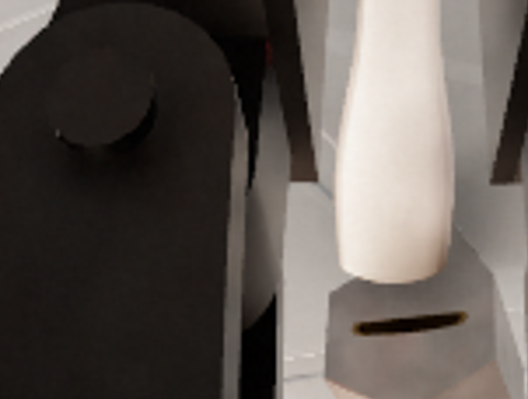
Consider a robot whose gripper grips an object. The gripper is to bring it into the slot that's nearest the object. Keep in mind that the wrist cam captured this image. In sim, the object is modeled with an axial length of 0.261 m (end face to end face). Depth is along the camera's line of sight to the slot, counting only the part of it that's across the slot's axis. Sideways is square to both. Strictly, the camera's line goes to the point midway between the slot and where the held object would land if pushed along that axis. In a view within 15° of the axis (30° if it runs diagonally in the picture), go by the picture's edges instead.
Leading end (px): (393, 279)
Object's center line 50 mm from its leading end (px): (390, 101)
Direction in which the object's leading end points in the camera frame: [-0.07, 0.55, 0.84]
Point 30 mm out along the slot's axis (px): (358, 217)
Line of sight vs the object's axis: 25 degrees
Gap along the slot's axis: 8 mm
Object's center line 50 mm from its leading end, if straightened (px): (295, 59)
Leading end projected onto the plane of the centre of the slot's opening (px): (405, 304)
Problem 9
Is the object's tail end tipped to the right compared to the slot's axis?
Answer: Yes
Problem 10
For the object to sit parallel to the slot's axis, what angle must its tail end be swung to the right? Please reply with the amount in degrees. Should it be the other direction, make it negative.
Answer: -9
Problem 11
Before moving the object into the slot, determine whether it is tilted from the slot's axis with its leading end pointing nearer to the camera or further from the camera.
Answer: Further
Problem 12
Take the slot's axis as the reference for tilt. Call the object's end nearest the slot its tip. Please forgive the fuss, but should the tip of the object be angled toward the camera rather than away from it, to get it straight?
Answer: Yes
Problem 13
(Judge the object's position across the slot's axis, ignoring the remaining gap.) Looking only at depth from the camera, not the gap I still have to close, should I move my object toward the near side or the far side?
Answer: Toward the near side.
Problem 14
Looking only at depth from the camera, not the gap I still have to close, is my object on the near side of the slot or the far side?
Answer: It's on the far side.
